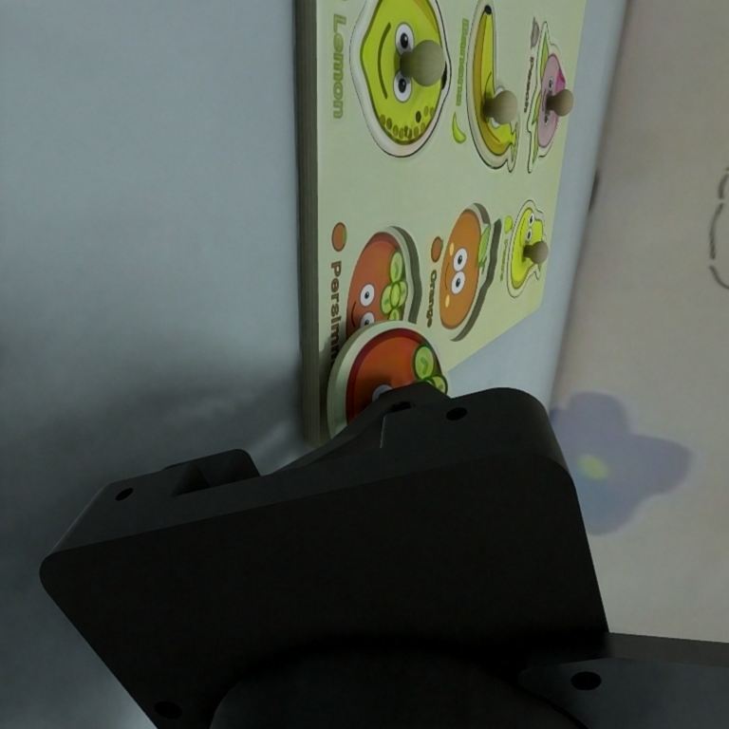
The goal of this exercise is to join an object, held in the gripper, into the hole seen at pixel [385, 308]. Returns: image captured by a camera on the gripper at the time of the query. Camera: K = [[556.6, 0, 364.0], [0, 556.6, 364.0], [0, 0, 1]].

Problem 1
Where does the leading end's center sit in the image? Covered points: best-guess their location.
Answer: (389, 402)
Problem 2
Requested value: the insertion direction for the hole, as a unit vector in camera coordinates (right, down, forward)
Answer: [-0.83, -0.23, 0.51]
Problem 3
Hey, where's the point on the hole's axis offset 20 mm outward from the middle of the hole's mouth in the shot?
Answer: (438, 320)
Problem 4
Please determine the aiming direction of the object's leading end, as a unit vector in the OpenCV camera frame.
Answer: [-0.59, -0.13, 0.79]
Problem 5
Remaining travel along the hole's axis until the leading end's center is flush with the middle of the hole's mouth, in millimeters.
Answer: 13.5 mm
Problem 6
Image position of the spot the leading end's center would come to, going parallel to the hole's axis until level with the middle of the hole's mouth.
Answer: (354, 391)
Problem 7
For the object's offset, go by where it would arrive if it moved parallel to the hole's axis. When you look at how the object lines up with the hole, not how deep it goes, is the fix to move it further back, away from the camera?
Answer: Yes
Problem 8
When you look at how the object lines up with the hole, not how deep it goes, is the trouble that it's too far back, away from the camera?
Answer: No
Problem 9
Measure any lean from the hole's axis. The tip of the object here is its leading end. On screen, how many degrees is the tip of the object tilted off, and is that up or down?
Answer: 2°, down
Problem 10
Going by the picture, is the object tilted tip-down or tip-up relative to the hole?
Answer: tip-down
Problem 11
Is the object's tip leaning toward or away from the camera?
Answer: It's leaning away from the camera.
